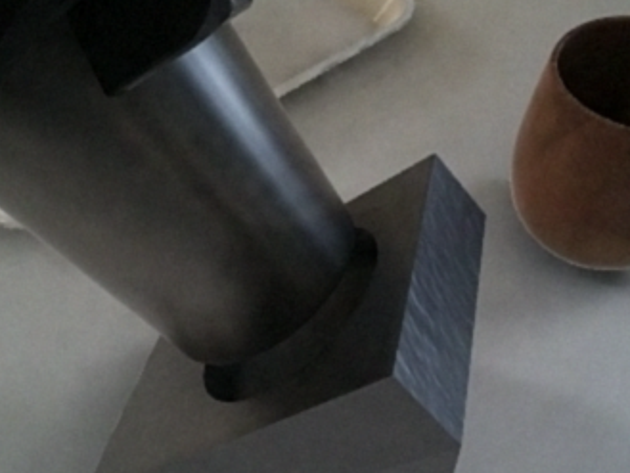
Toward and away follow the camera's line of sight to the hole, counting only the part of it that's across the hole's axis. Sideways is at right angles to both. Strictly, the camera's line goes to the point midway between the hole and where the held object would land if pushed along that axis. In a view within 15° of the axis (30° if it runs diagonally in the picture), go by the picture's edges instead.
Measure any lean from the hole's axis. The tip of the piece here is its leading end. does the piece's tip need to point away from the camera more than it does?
no

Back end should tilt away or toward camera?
away

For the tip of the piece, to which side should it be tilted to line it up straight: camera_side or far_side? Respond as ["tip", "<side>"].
["tip", "camera_side"]

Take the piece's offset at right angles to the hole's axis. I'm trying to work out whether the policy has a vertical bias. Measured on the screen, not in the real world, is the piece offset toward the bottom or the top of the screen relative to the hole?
Top

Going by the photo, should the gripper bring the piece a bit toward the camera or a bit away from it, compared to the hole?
A bit toward the camera, 8 mm.
